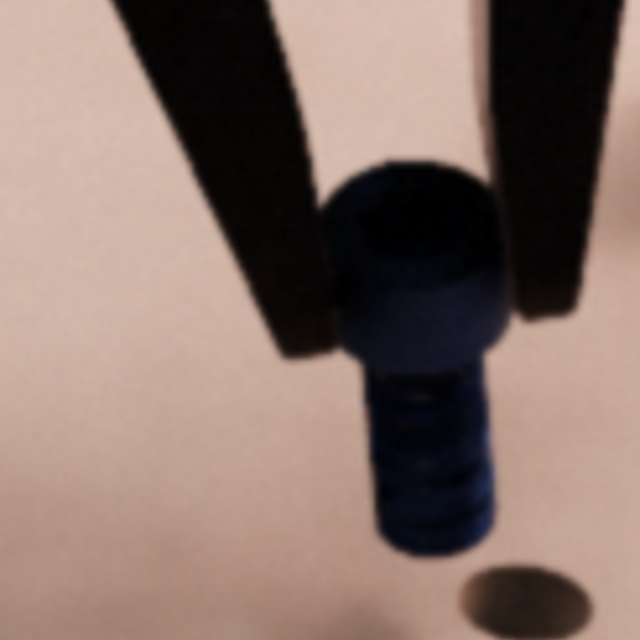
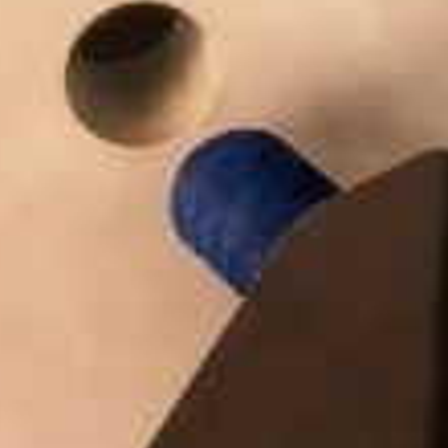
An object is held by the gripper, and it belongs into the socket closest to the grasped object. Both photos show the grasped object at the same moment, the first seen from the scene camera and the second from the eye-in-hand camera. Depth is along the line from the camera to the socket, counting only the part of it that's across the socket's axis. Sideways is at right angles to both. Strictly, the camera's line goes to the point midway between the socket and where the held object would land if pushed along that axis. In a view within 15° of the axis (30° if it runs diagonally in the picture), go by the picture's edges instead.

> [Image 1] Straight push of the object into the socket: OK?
No. Swing the object's rear end 8° to the right and 11° further from the camera, pivoting on its leading end. Move the object 6.6 mm to the right and 0.6 mm further from the camera. Then push it straight in.
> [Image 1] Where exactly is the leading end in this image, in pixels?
(436, 521)
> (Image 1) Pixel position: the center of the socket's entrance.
(524, 603)
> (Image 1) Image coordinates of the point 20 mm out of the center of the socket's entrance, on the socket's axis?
(556, 359)
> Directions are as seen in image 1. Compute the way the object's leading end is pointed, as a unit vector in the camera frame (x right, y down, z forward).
[0.01, 0.71, 0.70]
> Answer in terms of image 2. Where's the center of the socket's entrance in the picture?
(142, 75)
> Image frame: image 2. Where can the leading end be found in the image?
(231, 190)
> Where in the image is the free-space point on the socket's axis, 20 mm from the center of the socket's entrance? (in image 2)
(196, 209)
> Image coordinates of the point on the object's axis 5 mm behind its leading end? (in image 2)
(267, 222)
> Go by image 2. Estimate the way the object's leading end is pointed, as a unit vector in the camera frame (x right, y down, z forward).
[-0.41, -0.28, 0.87]
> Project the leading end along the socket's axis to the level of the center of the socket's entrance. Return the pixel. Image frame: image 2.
(214, 150)
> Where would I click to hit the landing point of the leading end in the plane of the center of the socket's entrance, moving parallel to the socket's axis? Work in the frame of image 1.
(427, 596)
